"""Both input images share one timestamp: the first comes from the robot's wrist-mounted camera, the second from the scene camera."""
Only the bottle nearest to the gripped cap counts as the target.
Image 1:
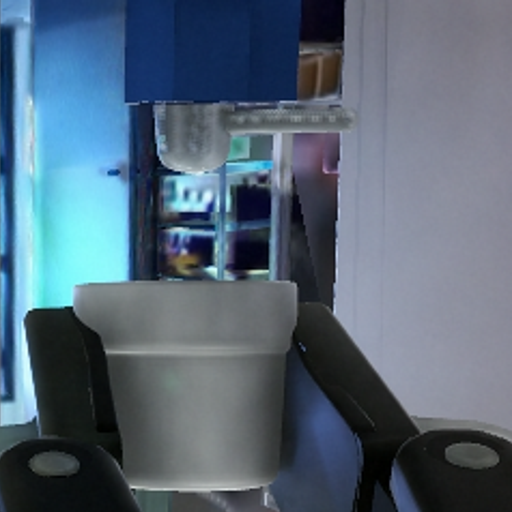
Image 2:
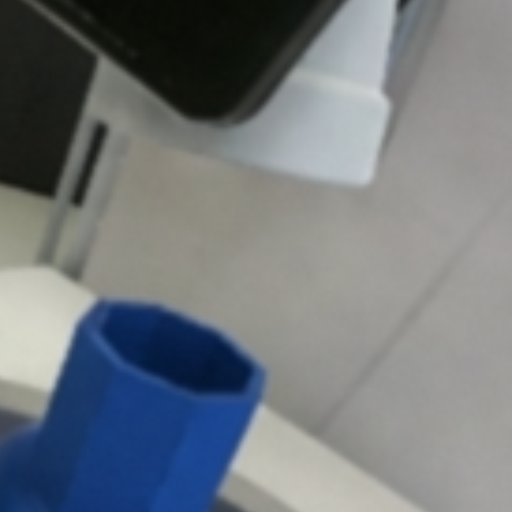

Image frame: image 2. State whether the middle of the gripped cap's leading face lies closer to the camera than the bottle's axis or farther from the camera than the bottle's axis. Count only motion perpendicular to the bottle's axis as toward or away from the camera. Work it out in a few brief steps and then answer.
Image 2: leading end at (229,144), bottle at (176,347)
Image 1: leading end at (183,284), bottle at (209,103)
Let g be the gap along the axis, d the offset away from image 2's camera, and s the offset to the right in image 2
s ≈ -2.3 mm
In image 2 it looks 18.1 mm out along the axis: 0.93 g + 0.37 d + 0.01 s = 18.1
In image 1 it looks -2.5 mm across the axis (right is positive): 1.0 d + 0.04 s = -2.5
Solving: g = 20.4 mm, d = -2.4 mm
Answer: Closer

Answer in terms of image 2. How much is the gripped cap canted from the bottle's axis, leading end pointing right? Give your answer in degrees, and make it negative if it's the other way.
+8

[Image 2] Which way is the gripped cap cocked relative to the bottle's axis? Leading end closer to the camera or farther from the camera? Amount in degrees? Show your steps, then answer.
If it were straight, the gripped cap would be seen about 82° from end-on
It's seen about 84° from end-on
Its rear end leans 84 - 82 = 2° farther from the camera, so its leading end points closer to the camera
Answer: Closer, 2 deg
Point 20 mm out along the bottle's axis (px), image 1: (205,277)
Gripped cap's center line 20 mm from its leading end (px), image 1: (182,456)
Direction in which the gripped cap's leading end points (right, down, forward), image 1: [0.00, -1.00, -0.03]
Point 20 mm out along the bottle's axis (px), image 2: (253,156)
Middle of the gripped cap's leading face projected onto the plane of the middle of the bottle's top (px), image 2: (150,346)
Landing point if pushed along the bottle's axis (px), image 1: (186,103)

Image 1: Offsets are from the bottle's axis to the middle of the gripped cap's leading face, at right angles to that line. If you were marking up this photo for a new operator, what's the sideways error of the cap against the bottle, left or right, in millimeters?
Left, 2.5 mm

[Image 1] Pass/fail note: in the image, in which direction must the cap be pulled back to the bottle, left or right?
Right
